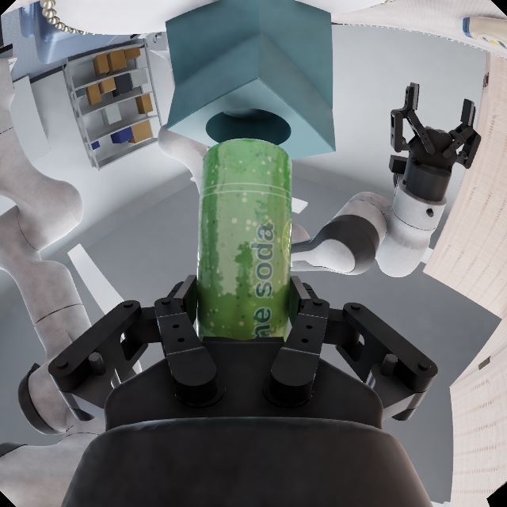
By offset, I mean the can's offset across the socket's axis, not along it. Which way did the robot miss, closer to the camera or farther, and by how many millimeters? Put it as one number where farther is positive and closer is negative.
-11.5 mm
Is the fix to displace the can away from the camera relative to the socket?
Yes
